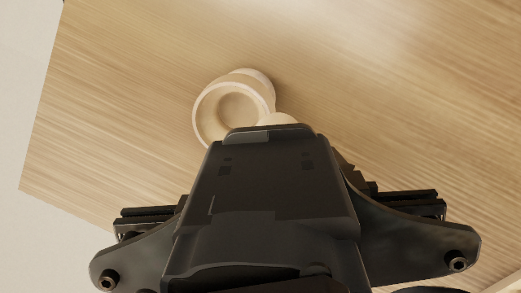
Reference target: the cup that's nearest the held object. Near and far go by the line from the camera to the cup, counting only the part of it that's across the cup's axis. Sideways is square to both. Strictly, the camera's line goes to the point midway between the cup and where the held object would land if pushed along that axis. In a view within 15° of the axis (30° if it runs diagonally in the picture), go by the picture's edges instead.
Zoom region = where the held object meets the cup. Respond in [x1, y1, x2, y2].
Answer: [180, 0, 440, 260]
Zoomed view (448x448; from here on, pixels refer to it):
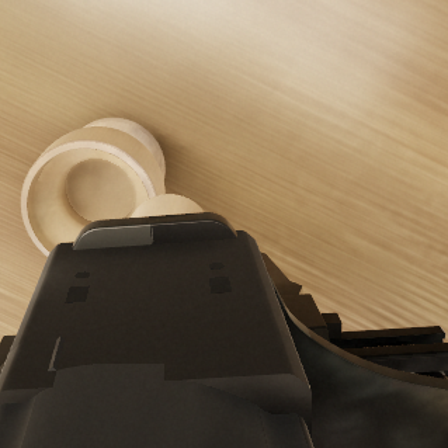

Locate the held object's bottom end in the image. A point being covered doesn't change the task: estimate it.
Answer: (169, 234)

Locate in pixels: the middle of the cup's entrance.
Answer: (88, 209)

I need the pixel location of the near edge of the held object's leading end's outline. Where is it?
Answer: (186, 197)

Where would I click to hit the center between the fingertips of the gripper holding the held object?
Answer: (166, 290)

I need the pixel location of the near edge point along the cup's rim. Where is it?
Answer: (111, 153)

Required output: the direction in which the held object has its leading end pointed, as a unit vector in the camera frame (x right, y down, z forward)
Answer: [0.05, -0.37, 0.93]

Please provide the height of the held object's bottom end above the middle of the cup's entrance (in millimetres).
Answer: 26

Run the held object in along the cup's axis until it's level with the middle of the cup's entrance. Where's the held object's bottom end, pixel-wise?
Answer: (175, 207)

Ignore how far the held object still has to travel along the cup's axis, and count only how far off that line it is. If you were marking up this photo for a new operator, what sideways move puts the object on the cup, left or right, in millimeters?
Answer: Left, 26 mm

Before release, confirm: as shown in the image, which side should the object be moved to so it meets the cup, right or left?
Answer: Left

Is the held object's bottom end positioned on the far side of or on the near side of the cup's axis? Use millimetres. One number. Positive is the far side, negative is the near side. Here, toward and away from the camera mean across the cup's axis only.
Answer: -13

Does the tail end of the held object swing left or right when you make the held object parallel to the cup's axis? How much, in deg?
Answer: 4.2 degrees left
